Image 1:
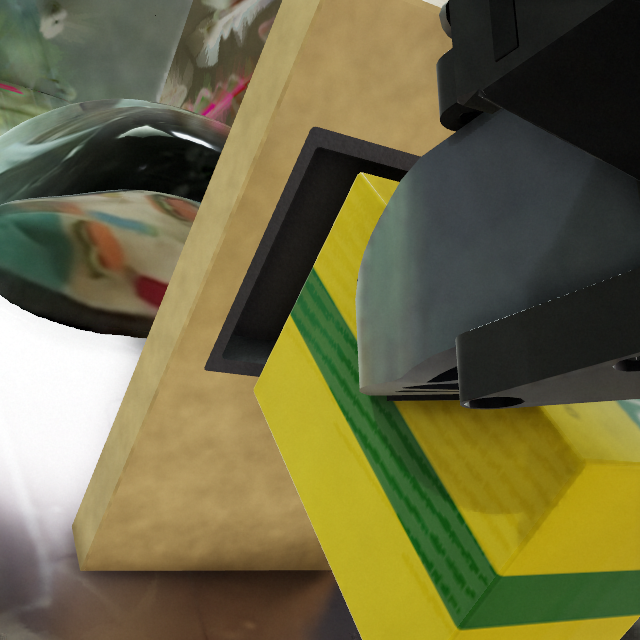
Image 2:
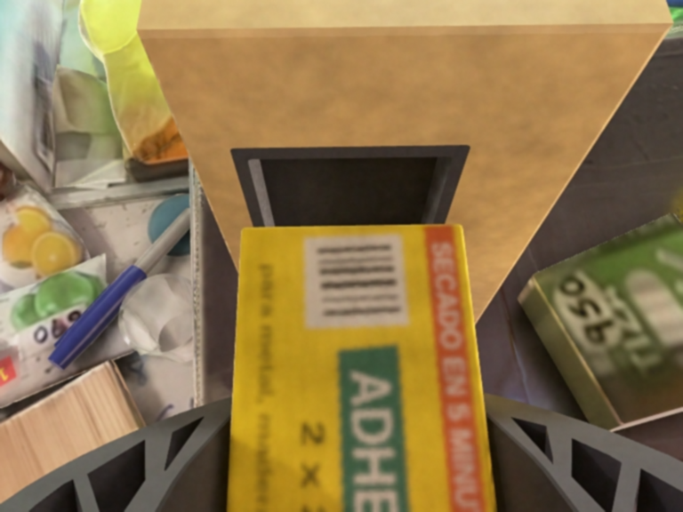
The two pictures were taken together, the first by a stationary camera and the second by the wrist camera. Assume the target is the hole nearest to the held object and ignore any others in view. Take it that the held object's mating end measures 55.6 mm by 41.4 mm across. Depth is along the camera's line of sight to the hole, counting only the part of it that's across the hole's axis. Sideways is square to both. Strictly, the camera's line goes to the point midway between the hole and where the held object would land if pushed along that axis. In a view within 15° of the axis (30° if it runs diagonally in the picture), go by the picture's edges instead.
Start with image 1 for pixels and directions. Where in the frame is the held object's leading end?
(382, 300)

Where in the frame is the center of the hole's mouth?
(346, 274)

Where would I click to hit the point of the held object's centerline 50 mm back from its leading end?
(497, 468)

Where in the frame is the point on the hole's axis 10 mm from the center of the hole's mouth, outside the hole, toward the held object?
(362, 299)

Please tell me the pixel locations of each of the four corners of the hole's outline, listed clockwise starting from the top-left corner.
(317, 145), (474, 189), (369, 377), (220, 358)

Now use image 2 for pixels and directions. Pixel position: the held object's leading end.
(350, 277)

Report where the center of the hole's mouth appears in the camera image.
(348, 223)

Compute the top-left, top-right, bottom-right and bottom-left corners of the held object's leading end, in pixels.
(240, 225), (460, 216), (424, 312), (275, 318)

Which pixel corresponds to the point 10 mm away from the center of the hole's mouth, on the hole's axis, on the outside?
(349, 259)

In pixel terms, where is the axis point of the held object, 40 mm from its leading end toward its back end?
(359, 461)

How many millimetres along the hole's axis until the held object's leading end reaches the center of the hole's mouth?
16.6 mm

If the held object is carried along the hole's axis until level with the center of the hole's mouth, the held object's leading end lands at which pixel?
(348, 214)

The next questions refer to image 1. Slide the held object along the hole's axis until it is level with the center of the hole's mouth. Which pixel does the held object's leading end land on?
(354, 258)

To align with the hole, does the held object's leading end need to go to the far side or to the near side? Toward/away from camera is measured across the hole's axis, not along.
far side

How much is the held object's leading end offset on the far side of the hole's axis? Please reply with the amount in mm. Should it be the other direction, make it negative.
-2.8

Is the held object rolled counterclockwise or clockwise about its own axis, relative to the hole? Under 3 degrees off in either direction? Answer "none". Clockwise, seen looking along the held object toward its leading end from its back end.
none

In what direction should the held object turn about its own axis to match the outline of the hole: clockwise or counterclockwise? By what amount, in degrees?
0 degrees

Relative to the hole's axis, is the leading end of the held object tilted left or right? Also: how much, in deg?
0 degrees

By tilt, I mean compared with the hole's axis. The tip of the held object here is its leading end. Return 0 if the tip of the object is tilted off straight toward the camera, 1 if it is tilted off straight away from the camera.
0

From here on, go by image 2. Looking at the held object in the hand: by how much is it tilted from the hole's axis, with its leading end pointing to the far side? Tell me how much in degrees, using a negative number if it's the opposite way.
-1
